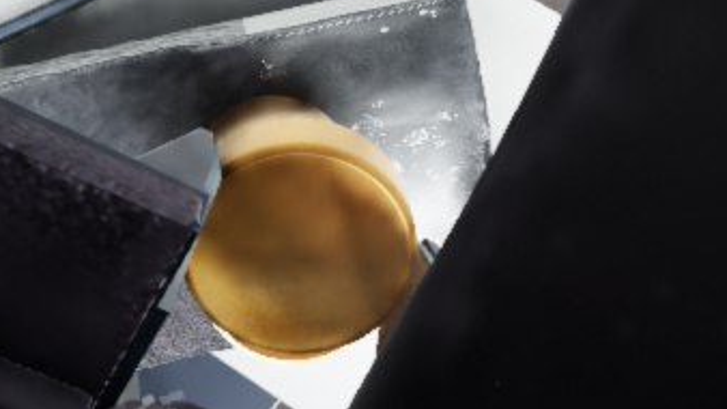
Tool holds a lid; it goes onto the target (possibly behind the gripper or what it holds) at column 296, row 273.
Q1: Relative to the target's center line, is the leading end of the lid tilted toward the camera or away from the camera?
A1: toward
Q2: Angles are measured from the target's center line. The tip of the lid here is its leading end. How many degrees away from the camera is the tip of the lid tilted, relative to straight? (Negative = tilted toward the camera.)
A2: -8°
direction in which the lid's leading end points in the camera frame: [0.00, -0.36, 0.93]
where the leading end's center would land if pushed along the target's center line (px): (294, 211)
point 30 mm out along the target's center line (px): (315, 354)
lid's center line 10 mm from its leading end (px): (298, 254)
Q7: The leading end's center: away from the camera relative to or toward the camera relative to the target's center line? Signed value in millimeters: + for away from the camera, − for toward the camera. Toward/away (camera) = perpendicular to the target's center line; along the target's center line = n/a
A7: -9.8
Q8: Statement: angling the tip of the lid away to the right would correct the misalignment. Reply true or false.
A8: false
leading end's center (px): (297, 222)
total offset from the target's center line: 10.0 mm
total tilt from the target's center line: 10°
